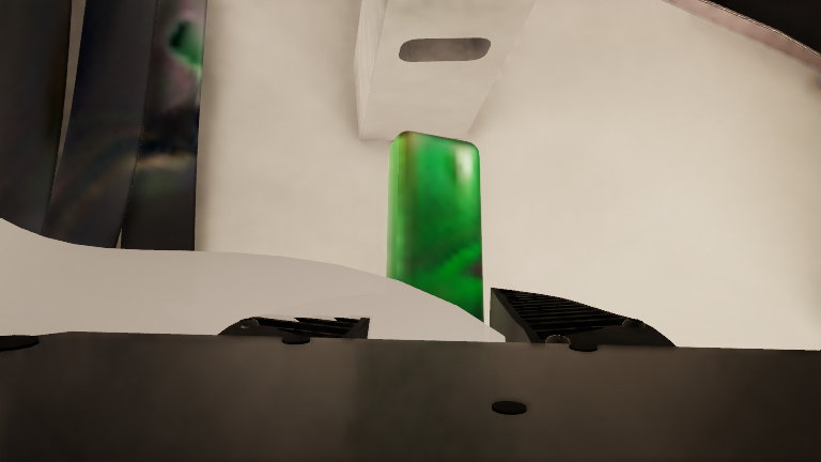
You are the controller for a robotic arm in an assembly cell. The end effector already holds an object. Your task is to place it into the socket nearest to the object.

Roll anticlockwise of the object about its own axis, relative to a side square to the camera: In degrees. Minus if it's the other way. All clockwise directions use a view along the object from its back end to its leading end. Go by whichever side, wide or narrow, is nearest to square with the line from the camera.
-19
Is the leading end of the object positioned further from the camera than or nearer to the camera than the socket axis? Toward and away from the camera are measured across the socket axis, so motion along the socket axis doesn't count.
Further
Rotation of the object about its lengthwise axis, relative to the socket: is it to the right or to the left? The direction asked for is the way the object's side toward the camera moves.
Right
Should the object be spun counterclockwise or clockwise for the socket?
Counterclockwise
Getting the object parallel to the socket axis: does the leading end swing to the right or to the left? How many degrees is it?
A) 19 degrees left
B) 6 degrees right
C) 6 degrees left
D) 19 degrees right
C
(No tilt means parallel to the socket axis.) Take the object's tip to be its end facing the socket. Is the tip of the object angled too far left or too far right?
Too far right
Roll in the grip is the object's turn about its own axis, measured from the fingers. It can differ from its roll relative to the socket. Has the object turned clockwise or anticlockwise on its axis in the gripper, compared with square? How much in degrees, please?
Clockwise, 20 degrees
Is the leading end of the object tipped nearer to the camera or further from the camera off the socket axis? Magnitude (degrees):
Further, 8 degrees
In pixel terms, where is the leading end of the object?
(434, 141)
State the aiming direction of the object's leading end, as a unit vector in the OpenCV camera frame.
[0.03, -0.92, 0.38]
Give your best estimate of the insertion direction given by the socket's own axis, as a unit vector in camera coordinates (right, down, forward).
[-0.09, -0.96, 0.26]
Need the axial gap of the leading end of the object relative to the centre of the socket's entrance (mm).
23.6 mm
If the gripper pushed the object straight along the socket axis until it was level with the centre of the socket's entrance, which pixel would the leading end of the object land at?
(425, 58)
